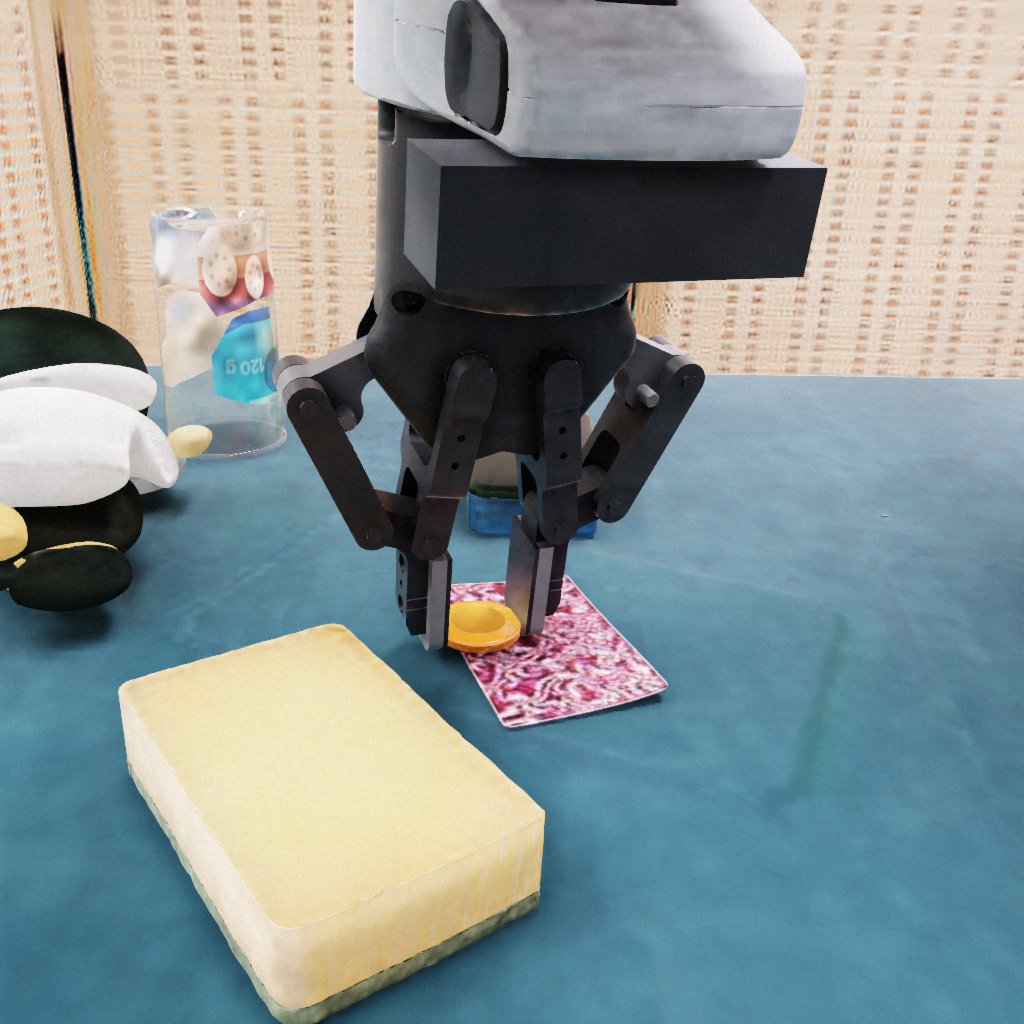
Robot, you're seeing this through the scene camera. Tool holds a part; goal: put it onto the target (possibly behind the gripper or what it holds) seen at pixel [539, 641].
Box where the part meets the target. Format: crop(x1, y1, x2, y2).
crop(200, 390, 750, 940)
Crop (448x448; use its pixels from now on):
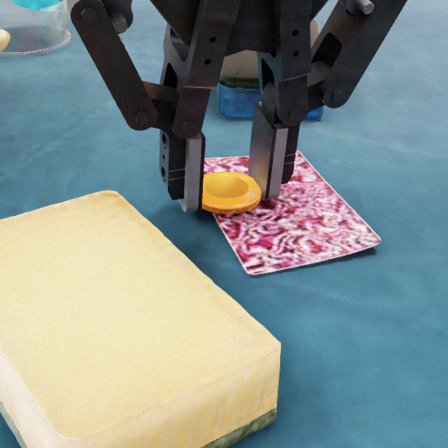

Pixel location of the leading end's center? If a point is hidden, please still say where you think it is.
[226, 197]

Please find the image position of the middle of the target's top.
[276, 204]

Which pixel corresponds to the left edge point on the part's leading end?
[191, 196]

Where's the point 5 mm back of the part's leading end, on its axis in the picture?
[226, 187]

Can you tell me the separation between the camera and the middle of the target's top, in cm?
37.5 cm

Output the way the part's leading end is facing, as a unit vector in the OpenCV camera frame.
[-0.04, 0.91, 0.41]

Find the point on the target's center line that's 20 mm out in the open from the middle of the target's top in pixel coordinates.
[278, 163]

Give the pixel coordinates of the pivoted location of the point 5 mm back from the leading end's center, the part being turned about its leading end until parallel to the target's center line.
[226, 187]

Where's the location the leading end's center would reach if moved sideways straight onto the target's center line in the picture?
[276, 199]

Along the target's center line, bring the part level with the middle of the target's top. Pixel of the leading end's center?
[226, 203]

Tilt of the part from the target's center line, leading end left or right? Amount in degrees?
0.8 degrees left

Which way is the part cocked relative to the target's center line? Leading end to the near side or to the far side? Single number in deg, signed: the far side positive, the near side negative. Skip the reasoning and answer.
0.1
